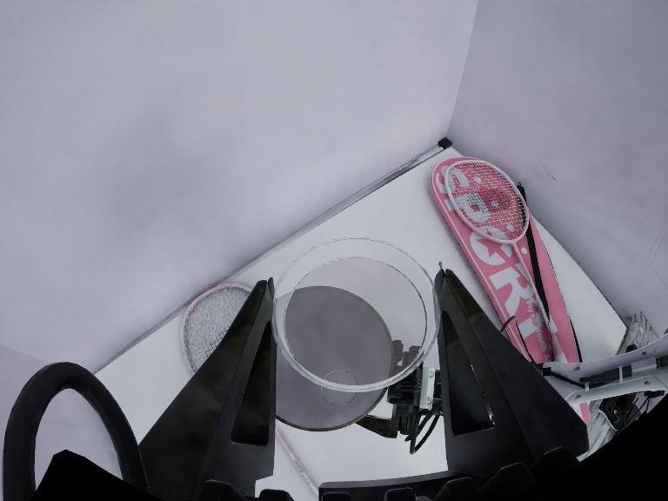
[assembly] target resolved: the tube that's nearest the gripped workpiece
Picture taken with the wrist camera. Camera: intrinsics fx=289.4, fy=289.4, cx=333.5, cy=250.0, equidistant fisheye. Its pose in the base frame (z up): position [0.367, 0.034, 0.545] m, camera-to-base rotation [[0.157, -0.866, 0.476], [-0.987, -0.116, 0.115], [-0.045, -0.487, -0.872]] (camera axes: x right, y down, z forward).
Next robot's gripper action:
Tilt the gripped workpiece's back end 6.3° toward the bottom of the picture, pivoting on its lower end. Move the gripped workpiece 0.0161 m to the left and 0.0154 m toward the bottom of the picture. Then slide it straight in.
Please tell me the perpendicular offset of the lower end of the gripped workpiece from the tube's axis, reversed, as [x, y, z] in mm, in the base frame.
[-17.8, 13.5, 0.0]
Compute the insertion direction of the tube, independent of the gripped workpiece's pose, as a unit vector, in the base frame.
[0.00, 0.00, -1.00]
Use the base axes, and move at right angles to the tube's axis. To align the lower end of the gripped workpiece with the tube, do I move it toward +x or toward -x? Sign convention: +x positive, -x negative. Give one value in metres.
-0.0178
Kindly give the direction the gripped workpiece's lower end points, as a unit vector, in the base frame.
[-0.11, -0.03, -0.99]
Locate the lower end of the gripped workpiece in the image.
x=355, y=317
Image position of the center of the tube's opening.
x=317, y=356
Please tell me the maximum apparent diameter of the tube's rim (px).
144 px
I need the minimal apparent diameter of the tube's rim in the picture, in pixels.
139 px
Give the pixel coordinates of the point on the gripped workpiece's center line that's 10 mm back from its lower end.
x=355, y=308
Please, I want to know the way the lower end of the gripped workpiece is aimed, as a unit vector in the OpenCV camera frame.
[0.06, 0.58, 0.81]
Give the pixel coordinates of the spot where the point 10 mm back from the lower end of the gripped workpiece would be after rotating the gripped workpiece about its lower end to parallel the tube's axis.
x=355, y=310
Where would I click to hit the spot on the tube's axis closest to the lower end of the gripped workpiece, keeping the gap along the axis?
x=316, y=354
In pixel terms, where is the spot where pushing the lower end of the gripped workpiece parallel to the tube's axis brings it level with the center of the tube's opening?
x=355, y=320
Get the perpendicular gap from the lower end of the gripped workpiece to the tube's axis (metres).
0.0223 m
